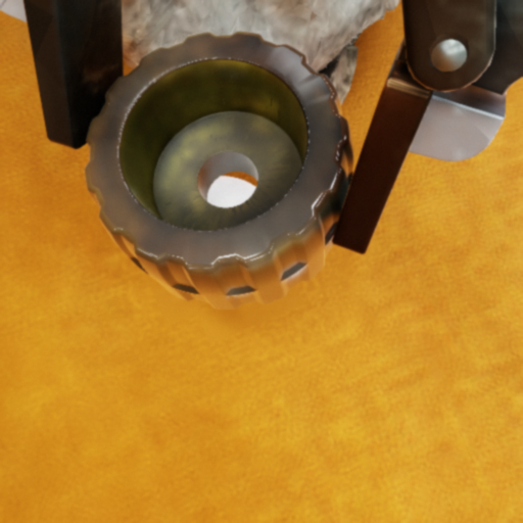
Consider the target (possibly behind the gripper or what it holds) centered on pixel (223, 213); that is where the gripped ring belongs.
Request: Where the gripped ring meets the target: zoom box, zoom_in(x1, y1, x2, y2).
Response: zoom_in(70, 50, 390, 370)
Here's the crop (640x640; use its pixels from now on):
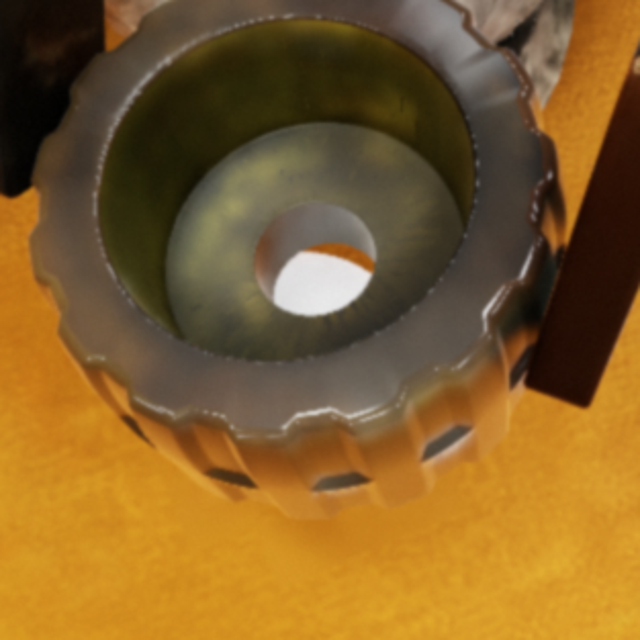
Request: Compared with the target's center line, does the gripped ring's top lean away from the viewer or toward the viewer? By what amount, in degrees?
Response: Toward, 1 degree
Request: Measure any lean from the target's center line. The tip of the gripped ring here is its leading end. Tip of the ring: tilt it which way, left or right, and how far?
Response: 11° to the left
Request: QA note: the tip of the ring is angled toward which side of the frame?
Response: Right
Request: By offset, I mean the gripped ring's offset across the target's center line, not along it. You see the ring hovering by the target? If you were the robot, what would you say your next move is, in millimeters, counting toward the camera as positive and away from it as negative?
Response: +1.5 mm
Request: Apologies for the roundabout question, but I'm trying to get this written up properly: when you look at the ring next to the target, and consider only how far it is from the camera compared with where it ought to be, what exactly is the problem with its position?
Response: It's too far from the camera
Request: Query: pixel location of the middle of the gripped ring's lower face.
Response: (330, 297)
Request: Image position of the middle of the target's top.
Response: (306, 327)
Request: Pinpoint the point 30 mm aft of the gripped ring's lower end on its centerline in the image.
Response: (286, 187)
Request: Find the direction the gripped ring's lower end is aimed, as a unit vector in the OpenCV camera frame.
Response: [0.11, 0.28, 0.96]
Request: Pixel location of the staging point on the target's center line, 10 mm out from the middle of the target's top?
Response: (307, 299)
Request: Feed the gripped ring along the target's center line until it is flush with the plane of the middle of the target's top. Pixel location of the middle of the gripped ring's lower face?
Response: (328, 319)
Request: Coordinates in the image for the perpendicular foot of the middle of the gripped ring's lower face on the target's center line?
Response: (307, 305)
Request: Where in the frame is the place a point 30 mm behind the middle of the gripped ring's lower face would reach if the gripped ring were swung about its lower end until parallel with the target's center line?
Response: (340, 185)
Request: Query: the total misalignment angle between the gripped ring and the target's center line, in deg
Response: 11 degrees
